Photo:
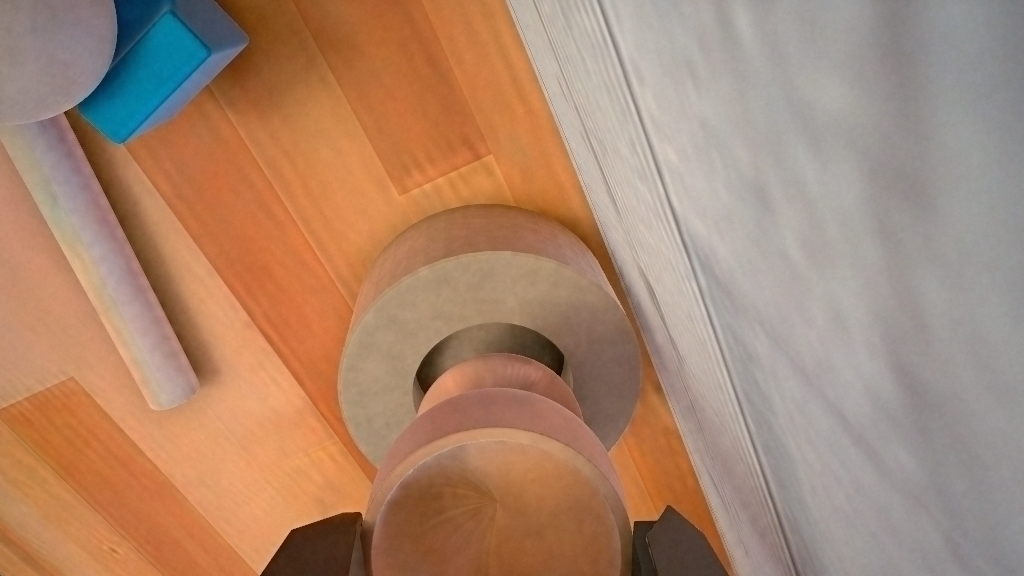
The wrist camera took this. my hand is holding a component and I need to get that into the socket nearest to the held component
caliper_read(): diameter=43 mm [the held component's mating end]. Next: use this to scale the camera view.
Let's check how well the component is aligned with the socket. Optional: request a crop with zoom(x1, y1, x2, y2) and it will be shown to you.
zoom(280, 176, 680, 576)
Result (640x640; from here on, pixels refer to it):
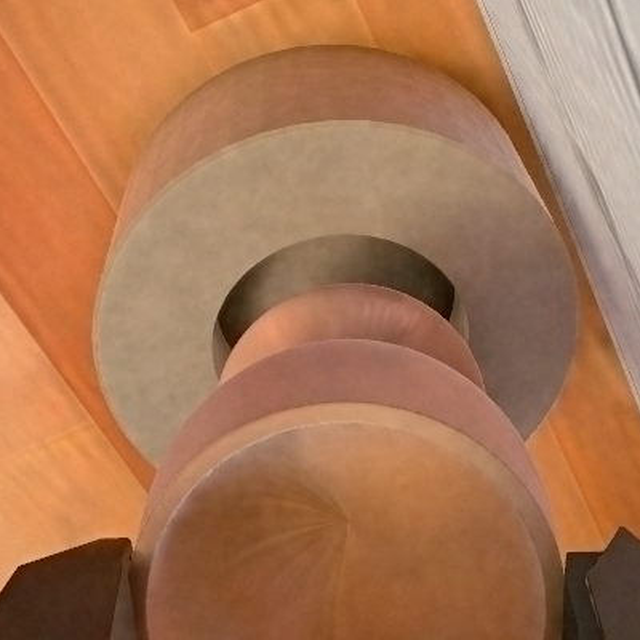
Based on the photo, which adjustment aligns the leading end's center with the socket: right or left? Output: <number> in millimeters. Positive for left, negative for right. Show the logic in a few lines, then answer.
Leading end at [351, 410], socket at [341, 346]
Gap along the axis ≈ 13.1 mm
Pushed straight in, it lands at [345, 362]
Its miss has a component of 2.3 px right
Scale that way ≈ 5.85 px/mm
Offset = 2.3 / 5.85 = 0.4 mm
Final answer: 0.4
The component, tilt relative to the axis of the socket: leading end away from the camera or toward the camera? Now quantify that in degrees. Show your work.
If it were straight, the component would be seen about 39° from end-on
It's seen about 21° from end-on
Its rear end leans 39 - 21 = 18° toward the camera, so its leading end points away from the camera
Final answer: Away, 18°
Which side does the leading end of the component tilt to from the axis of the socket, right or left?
Right
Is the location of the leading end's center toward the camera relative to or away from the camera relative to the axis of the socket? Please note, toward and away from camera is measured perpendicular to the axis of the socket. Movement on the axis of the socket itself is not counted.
Away
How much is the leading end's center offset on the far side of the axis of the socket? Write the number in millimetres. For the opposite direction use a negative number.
3.3
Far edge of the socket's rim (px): [353, 446]
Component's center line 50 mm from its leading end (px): [347, 575]
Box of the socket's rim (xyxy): [212, 234, 468, 447]
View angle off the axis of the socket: 35°
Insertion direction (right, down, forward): [-0.09, -0.44, 0.89]
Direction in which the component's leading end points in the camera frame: [-0.01, -0.15, 0.99]
